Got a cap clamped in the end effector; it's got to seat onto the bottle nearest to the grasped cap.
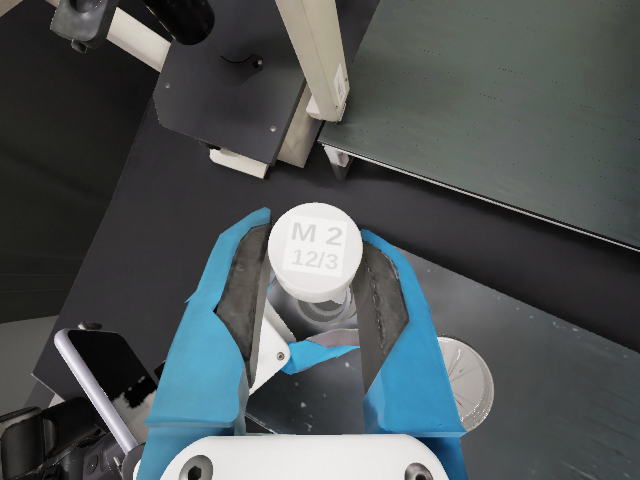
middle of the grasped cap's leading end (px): (315, 260)
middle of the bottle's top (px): (321, 296)
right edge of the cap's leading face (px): (356, 262)
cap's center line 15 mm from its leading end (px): (315, 252)
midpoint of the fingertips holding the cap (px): (316, 235)
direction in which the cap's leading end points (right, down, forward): [-0.02, 0.31, 0.95]
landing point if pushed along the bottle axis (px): (325, 261)
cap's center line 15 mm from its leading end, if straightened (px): (309, 260)
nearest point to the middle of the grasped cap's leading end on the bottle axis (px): (311, 302)
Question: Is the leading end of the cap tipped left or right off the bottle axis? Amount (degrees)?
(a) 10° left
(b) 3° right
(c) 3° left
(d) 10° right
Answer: a
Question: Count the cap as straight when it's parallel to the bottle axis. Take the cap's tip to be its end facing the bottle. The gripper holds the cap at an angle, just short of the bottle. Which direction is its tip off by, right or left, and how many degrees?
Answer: Left, 10 degrees
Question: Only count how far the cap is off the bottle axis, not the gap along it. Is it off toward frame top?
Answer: Yes
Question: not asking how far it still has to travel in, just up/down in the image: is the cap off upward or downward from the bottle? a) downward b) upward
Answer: b
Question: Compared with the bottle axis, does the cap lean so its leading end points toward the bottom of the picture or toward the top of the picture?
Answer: down
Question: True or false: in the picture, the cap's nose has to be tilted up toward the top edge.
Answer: True
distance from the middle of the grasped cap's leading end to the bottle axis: 21 mm
